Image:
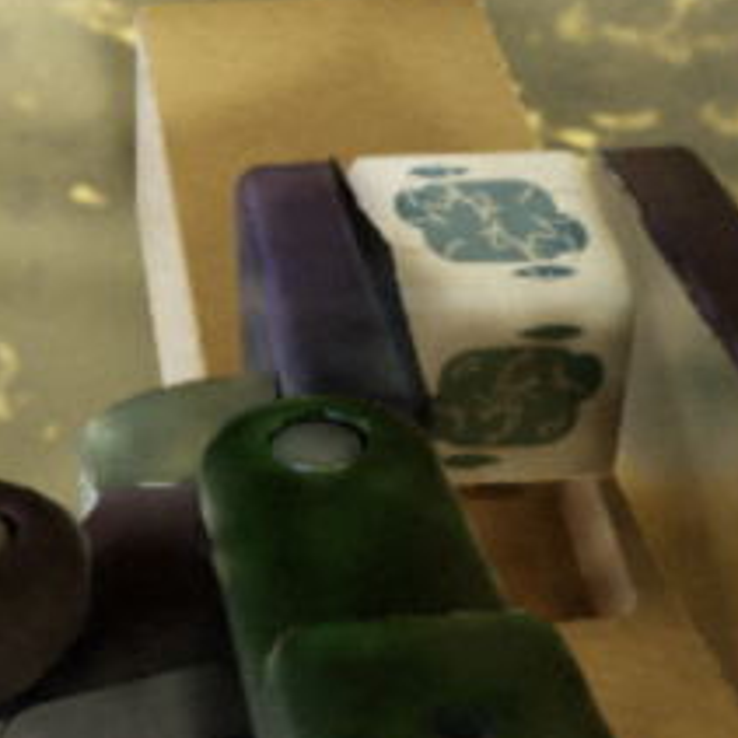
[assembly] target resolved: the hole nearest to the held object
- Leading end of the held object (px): (470, 405)
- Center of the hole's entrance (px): (457, 511)
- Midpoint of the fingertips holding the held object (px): (469, 288)
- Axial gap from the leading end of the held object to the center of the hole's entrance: 7.8 mm
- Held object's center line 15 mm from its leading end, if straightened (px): (485, 232)
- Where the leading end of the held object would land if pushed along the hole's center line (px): (462, 490)
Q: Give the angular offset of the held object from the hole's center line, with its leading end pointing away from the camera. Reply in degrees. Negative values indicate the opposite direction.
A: -1.5
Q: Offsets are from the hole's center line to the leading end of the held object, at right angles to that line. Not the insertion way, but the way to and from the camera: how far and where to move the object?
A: 2.0 mm closer to the camera
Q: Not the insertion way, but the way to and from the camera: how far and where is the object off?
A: 2.0 mm too far from the camera
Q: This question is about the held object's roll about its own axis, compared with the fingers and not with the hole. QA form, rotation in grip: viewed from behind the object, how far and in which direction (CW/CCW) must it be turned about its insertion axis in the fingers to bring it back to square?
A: 2.2° CW
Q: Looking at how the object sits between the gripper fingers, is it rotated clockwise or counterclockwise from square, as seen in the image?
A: Counterclockwise
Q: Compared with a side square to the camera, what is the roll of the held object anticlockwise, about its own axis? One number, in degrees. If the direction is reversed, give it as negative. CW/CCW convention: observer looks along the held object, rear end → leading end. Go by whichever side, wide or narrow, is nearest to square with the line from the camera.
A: 17.9
